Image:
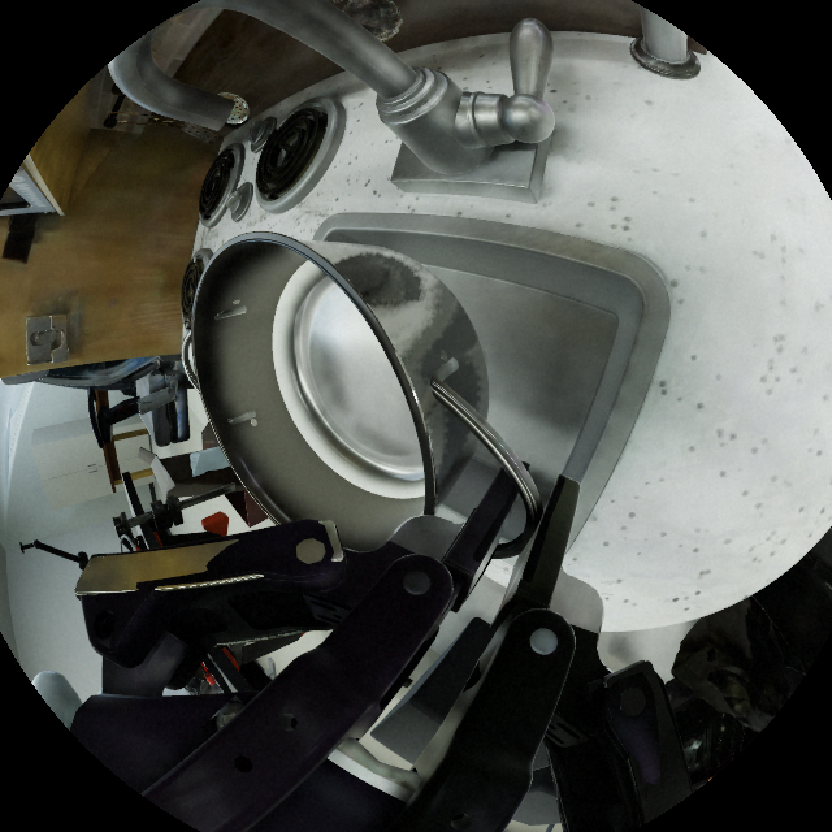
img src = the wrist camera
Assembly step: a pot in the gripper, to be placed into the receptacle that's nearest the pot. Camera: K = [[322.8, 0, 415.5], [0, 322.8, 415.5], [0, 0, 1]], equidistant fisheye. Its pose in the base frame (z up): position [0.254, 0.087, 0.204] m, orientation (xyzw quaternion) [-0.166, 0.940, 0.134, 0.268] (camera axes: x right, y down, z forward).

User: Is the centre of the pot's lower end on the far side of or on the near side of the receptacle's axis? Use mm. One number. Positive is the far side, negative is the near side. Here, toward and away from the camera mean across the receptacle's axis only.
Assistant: -7.6
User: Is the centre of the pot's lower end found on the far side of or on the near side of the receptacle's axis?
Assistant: Near side
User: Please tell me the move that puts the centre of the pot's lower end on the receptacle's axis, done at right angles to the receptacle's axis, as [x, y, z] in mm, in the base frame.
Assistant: [8.5, -0.8, 0.0]
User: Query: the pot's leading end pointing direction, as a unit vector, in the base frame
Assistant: [0.08, -0.23, -0.97]
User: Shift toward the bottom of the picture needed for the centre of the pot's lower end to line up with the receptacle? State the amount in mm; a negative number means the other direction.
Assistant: -3.8
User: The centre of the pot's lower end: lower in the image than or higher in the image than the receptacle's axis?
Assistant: Lower
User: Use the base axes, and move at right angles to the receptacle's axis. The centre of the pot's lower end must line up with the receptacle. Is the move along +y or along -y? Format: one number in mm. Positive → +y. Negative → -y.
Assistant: -0.8
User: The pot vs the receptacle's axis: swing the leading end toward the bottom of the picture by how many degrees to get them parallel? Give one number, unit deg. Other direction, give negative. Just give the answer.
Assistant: 14.0
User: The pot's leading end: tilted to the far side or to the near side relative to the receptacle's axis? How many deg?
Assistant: Near side, 0.5 degrees
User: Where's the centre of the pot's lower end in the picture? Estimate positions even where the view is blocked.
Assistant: (374, 373)
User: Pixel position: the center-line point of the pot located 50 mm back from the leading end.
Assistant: (291, 416)
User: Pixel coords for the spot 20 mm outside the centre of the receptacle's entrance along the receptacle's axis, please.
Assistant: (396, 364)
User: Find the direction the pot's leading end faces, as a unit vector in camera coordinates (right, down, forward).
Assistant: [0.52, -0.40, 0.75]
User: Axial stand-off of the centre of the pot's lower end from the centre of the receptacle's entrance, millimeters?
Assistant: 48.2 mm
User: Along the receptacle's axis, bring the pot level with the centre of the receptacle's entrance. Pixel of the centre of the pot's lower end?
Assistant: (427, 369)
